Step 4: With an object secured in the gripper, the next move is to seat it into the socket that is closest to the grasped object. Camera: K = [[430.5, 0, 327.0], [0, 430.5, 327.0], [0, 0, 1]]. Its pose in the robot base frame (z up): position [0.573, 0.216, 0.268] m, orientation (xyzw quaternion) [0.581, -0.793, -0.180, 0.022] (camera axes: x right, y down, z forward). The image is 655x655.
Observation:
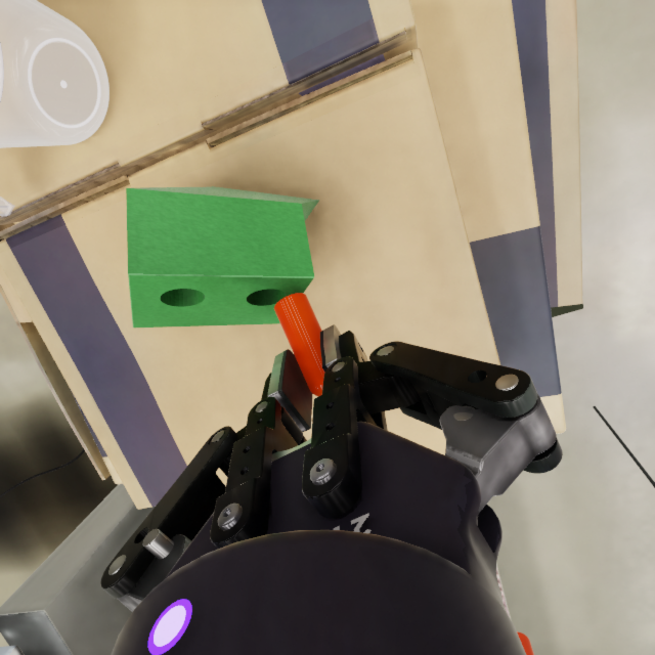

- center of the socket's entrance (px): [266, 297]
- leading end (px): [290, 301]
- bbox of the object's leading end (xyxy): [273, 292, 306, 311]
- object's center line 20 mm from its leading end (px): [306, 338]
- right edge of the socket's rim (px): [286, 295]
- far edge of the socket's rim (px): [267, 305]
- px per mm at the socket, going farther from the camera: 0.8
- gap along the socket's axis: 6.1 mm
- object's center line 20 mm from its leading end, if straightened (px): [296, 341]
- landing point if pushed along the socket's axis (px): [288, 290]
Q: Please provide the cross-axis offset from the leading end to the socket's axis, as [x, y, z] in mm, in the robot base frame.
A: [-0.3, 12.1, -0.5]
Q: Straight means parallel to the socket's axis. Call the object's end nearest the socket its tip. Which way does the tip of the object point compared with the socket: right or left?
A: Left
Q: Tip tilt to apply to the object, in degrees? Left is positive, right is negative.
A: -14°
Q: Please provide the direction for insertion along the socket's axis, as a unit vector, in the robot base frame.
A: [0.83, 0.00, -0.56]
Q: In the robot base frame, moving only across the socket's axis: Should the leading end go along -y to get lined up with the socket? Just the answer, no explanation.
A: no
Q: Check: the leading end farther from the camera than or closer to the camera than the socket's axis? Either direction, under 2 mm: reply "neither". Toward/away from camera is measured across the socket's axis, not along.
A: closer
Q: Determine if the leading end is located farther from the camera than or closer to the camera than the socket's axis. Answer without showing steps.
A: closer
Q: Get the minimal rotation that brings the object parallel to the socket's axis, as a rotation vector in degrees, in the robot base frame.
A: [-8, 4, -11]
